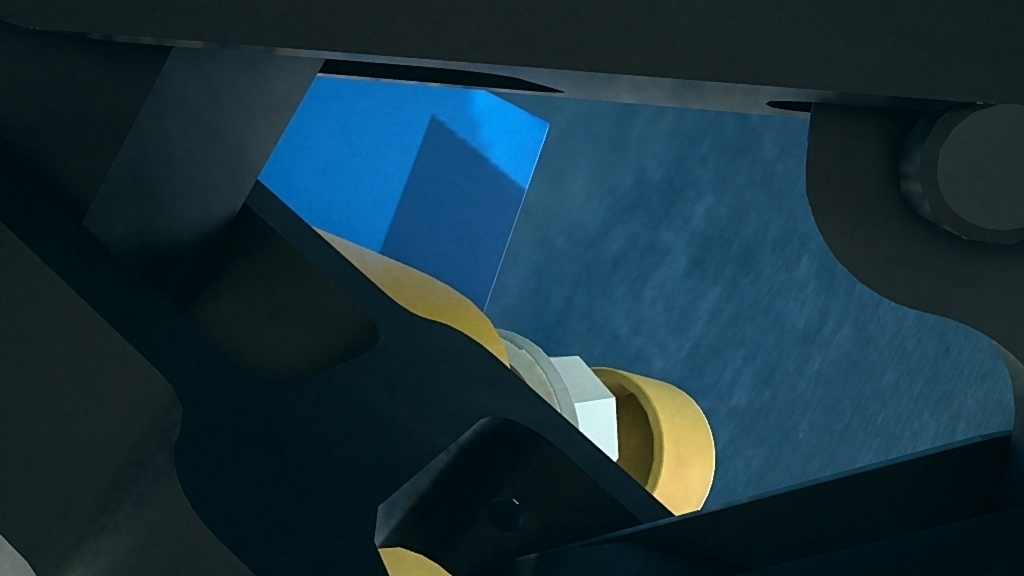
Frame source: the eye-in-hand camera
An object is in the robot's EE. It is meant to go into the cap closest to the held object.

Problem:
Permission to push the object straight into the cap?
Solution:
No. Tilt the object's rear end 12° toward the top of the picture and 3° further from the camera, pivoting on its leading end. Shift the object 0.32 cm toward the bottom of the picture and 0.24 cm further from the camera. Then push it straight in.
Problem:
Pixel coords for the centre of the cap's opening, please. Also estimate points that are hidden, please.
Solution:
(591, 450)
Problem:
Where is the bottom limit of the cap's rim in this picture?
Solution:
(580, 525)
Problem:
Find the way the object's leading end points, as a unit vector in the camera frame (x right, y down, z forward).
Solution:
[0.63, 0.01, 0.77]
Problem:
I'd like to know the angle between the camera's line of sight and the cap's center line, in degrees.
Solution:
37°
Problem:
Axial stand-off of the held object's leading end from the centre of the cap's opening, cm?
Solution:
1.31 cm
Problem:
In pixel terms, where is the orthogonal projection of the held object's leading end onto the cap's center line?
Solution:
(544, 443)
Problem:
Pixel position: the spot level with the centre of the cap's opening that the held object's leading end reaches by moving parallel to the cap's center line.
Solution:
(604, 434)
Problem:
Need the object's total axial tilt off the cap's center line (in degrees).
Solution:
12°
